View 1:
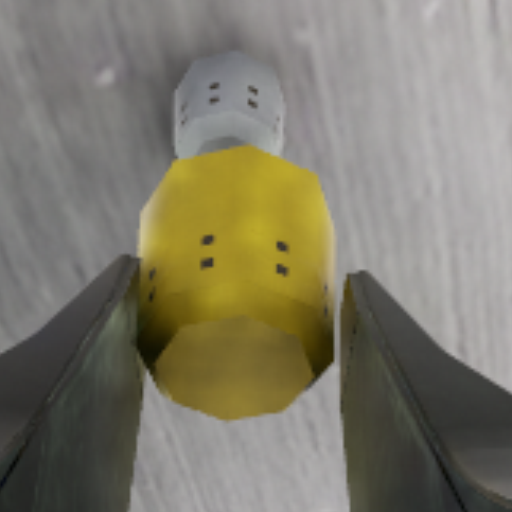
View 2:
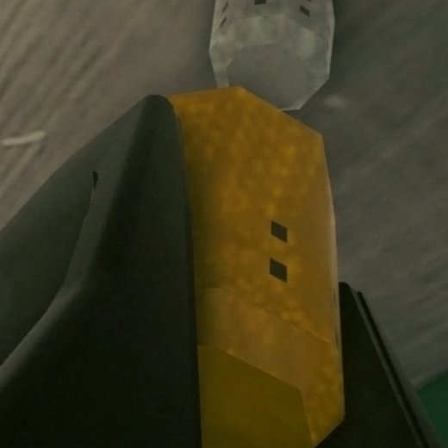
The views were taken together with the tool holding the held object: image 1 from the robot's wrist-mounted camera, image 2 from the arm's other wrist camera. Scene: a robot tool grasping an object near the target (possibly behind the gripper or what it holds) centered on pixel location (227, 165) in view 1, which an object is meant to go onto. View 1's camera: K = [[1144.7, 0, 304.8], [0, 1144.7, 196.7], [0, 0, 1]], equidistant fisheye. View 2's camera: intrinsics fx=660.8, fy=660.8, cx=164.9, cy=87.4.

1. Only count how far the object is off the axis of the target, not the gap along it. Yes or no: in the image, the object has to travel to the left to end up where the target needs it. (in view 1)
Yes

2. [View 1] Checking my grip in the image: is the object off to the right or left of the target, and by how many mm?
Right, 1.9 mm

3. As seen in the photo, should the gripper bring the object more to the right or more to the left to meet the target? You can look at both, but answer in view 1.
It should bring it more to the left.

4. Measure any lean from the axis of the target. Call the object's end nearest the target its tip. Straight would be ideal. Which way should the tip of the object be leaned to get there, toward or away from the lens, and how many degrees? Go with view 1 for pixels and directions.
Away from the lens, 4°

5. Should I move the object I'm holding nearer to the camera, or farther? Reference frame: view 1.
I should move it farther.
